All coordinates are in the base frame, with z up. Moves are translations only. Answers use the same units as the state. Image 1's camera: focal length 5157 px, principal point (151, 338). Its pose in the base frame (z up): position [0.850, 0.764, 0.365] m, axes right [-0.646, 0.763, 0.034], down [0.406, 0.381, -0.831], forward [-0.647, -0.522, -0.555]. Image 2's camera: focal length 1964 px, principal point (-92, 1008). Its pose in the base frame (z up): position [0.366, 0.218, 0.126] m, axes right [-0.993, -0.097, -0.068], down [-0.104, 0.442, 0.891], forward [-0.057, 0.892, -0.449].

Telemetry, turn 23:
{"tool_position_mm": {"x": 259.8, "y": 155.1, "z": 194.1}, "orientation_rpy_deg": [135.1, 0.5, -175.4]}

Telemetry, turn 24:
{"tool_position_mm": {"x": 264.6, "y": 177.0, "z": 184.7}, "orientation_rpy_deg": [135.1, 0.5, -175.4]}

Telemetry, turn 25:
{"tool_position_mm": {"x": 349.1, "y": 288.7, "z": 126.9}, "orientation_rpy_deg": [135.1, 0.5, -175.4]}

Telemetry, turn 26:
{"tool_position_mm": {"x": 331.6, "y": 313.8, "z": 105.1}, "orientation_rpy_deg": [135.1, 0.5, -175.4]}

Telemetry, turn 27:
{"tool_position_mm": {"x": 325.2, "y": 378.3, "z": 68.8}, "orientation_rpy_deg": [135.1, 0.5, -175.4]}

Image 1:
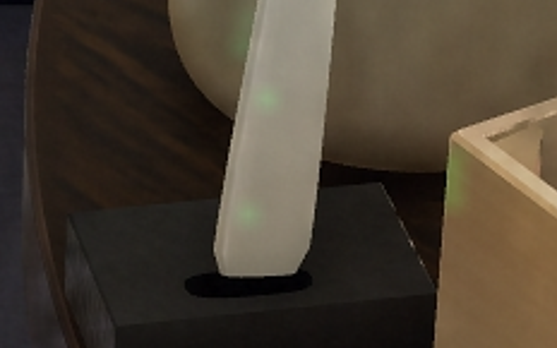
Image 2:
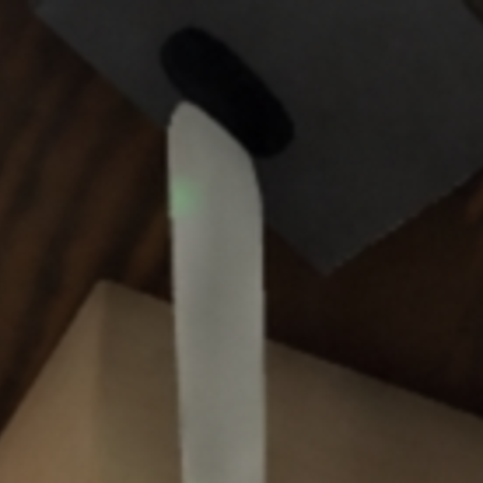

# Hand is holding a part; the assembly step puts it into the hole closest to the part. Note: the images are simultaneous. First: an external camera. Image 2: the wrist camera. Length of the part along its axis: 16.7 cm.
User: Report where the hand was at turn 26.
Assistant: {"x": 331.6, "y": 313.8, "z": 105.1}
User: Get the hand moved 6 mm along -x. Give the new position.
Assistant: {"x": 319.2, "y": 378.3, "z": 68.8}
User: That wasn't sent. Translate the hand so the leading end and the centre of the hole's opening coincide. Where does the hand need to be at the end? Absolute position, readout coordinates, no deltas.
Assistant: {"x": 324.3, "y": 375.8, "z": 65.2}
